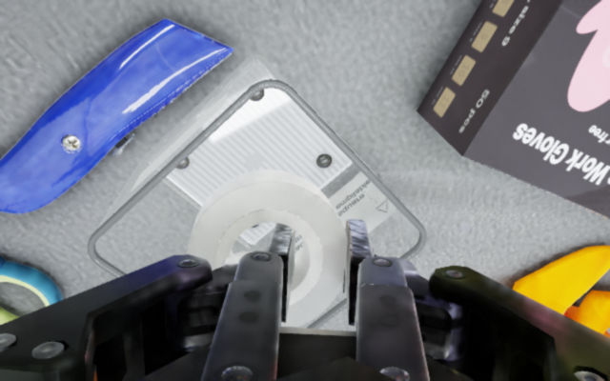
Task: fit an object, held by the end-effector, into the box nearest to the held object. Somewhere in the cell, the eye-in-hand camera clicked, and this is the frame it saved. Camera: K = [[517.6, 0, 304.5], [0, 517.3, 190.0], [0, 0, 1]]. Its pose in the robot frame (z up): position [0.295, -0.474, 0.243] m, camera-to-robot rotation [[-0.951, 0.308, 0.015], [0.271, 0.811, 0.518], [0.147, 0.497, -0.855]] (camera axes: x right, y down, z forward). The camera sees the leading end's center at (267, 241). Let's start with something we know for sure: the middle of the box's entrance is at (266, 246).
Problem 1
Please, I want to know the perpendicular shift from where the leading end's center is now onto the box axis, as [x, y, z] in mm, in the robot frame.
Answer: [2.4, 8.0, 0.0]
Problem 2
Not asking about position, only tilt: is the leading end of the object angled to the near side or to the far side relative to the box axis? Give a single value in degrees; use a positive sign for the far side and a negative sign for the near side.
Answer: 15.8
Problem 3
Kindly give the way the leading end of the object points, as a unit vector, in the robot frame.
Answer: [0.04, 0.27, -0.96]
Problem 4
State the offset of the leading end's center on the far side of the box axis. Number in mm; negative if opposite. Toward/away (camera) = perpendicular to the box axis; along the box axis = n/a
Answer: -8.4
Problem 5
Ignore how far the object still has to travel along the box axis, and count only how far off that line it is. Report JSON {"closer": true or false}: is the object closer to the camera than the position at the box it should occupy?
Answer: {"closer": true}
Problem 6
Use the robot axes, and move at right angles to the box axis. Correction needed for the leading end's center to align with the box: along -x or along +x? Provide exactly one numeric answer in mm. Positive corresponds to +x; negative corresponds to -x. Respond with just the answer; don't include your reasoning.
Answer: 2.4
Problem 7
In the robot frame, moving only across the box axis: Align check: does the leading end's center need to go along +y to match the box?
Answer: Yes
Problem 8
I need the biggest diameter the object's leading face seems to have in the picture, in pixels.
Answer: 148 px
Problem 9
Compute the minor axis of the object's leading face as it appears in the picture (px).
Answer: 138 px
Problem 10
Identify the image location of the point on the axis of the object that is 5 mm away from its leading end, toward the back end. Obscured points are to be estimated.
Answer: (267, 246)
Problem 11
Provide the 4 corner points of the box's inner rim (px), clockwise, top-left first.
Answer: (83, 252), (272, 77), (429, 241), (261, 367)
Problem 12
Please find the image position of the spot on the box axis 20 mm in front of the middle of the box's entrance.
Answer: (270, 279)
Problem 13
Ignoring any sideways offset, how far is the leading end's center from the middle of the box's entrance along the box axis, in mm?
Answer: 8.4 mm
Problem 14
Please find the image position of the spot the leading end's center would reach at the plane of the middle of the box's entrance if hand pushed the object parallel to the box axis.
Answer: (265, 228)
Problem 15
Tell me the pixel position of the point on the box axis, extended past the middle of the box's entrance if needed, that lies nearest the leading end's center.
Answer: (267, 259)
